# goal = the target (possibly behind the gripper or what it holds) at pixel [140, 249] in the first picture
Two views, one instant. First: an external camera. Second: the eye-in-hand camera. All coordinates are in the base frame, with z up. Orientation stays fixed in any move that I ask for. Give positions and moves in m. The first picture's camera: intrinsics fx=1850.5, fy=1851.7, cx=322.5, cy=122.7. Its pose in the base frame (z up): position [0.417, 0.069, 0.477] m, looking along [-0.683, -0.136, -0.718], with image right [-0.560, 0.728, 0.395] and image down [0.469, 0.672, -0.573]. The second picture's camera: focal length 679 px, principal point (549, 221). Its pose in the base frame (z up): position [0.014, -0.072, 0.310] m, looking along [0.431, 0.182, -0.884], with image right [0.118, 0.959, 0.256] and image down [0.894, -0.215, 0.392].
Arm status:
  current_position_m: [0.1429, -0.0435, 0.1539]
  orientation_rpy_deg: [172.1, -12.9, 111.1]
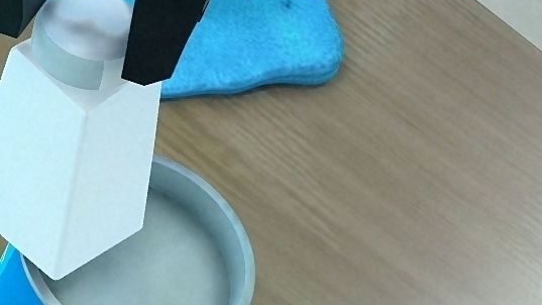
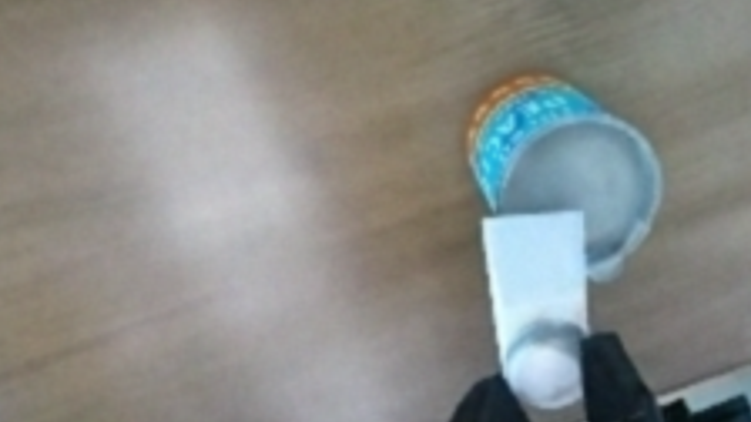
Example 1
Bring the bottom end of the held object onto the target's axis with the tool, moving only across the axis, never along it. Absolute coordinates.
[0.1275, -0.0218, 0.1539]

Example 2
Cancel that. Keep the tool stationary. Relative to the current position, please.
[0.0000, 0.0000, 0.0000]
